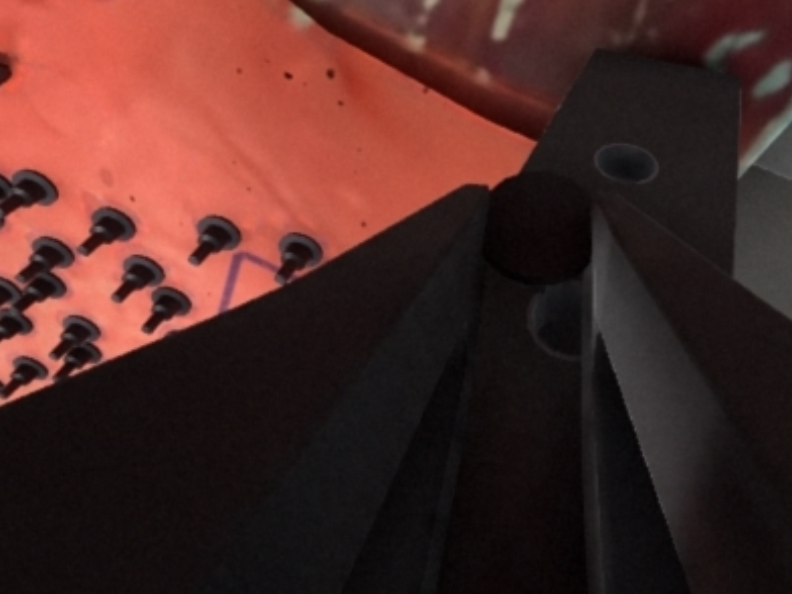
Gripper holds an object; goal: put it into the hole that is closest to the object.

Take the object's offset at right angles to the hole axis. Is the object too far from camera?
No

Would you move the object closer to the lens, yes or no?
No

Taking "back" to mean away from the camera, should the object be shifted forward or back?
back

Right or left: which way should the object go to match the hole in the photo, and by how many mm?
Right, 5.6 mm

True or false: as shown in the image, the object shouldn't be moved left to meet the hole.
True

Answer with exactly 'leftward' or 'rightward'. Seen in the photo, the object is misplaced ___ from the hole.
leftward

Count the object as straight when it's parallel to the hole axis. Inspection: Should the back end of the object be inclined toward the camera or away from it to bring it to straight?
The back end should be inclined 12° away from the camera.

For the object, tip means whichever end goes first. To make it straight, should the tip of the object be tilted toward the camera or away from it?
The tip should be tilted 12° toward the camera.
